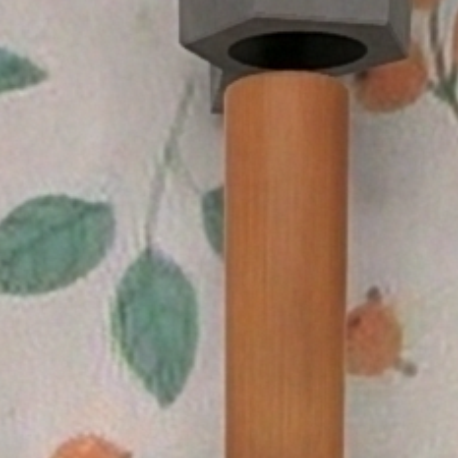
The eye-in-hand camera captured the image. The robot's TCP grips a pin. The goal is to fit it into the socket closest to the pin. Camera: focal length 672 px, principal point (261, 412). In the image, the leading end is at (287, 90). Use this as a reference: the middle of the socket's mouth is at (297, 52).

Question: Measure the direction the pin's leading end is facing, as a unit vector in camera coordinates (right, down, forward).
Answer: [0.01, -0.99, -0.16]
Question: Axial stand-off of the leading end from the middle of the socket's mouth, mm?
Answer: 6.7 mm
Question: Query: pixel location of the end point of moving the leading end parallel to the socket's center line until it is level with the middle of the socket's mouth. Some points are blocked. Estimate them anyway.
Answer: (287, 54)
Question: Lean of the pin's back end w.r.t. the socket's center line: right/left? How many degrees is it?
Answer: 0 deg
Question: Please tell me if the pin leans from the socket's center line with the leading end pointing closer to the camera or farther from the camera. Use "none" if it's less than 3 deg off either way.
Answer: farther
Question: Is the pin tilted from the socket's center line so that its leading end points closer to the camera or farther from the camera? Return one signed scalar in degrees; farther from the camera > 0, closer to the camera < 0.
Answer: 5
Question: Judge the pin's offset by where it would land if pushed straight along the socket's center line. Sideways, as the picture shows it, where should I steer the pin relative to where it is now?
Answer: Further right
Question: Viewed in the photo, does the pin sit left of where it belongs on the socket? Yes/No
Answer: Yes
